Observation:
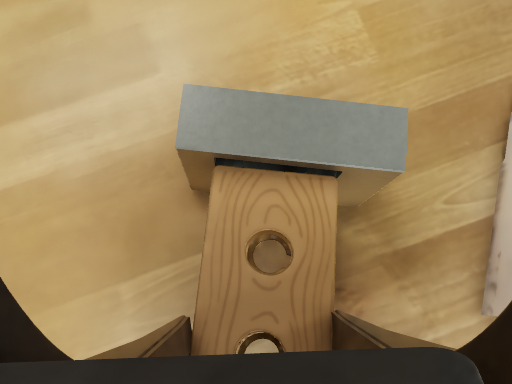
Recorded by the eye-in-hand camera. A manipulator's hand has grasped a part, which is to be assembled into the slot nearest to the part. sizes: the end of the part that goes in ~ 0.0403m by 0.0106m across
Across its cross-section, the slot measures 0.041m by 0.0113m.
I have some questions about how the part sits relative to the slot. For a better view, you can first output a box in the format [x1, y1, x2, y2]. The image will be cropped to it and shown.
[120, 114, 390, 384]
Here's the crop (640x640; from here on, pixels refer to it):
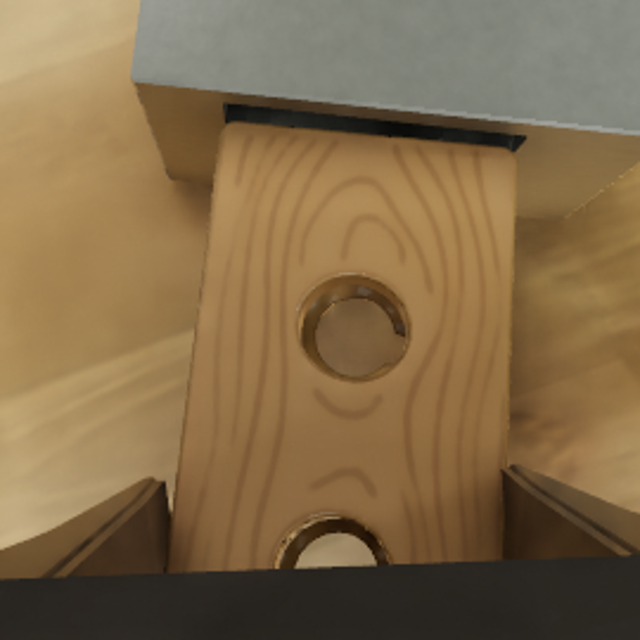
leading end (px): (367, 139)
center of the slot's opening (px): (373, 129)
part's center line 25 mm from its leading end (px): (352, 315)
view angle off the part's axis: 69°
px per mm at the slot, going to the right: 7.3
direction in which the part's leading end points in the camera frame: [0.09, -0.94, 0.33]
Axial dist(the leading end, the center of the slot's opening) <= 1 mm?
yes
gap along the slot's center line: 0.9 mm
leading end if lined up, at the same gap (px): (372, 135)
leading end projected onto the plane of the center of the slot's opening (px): (368, 133)
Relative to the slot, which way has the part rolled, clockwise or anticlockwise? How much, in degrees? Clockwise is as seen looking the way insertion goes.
4° anticlockwise
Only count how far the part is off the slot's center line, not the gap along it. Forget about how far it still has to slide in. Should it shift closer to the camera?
Yes
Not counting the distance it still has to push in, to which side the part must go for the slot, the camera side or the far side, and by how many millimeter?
To the camera side, 2.3 mm.
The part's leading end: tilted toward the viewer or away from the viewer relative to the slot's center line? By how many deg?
7° away
